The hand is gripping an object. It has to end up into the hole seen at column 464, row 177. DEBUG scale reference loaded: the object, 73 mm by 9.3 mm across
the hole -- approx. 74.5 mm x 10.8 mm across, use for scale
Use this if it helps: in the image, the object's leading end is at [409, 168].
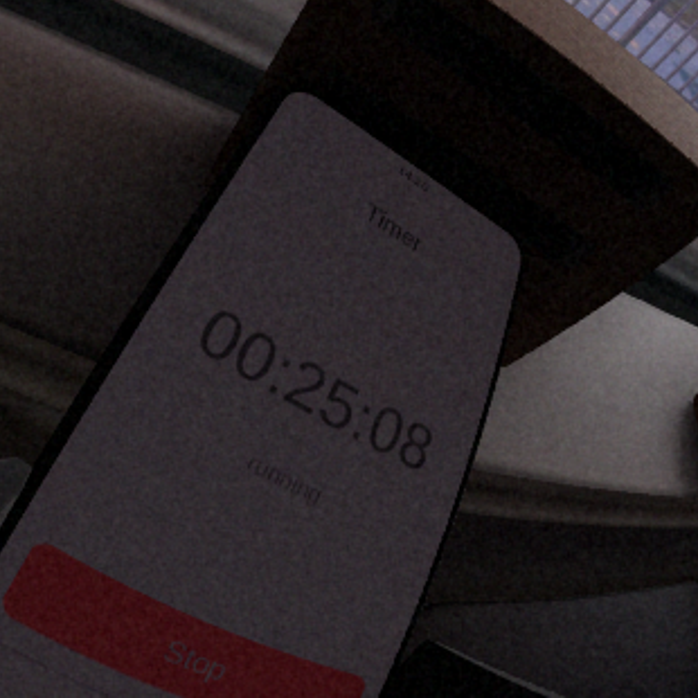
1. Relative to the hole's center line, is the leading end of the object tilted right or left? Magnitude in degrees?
right, 5°

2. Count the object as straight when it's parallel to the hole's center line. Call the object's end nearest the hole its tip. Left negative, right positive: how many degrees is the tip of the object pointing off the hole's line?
5°

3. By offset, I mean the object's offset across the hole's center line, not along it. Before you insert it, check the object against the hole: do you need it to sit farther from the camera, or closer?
Farther

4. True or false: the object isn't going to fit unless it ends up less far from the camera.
False

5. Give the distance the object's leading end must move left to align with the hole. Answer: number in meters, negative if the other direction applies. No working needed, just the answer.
-0.013

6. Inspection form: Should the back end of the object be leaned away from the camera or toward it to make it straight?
The back end should be leaned 10° toward the camera.

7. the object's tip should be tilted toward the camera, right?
no
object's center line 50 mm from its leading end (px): [334, 349]
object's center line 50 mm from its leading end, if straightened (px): [359, 334]
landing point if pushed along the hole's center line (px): [412, 159]
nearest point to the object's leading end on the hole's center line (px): [462, 187]
